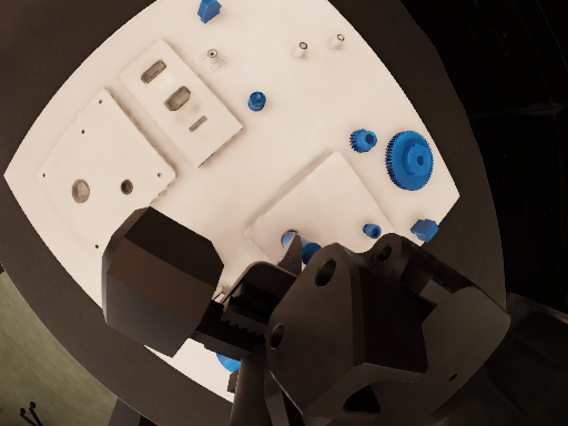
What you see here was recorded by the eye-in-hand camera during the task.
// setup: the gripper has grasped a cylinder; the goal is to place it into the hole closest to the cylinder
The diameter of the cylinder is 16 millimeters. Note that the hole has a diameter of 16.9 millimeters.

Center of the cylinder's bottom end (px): [291, 241]
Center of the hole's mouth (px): [291, 239]
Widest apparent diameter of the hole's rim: 20 px
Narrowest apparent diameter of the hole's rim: 19 px
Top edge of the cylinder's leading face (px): [291, 231]
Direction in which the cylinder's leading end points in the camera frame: [-0.24, -0.07, 0.97]
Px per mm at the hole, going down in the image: 1.1
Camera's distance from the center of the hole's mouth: 21.0 cm
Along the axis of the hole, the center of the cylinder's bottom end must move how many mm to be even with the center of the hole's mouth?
Can't tell exactly from this far: probably 0 to 17 mm. A closer look would settle it.
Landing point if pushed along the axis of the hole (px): [291, 240]
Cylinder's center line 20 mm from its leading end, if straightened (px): [297, 247]
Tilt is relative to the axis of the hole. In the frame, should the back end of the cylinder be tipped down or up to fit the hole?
down
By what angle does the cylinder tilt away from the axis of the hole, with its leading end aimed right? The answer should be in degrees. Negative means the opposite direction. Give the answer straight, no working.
-2.0
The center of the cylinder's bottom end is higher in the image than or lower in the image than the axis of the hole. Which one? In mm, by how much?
1 mm lower
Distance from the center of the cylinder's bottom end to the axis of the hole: 1 mm
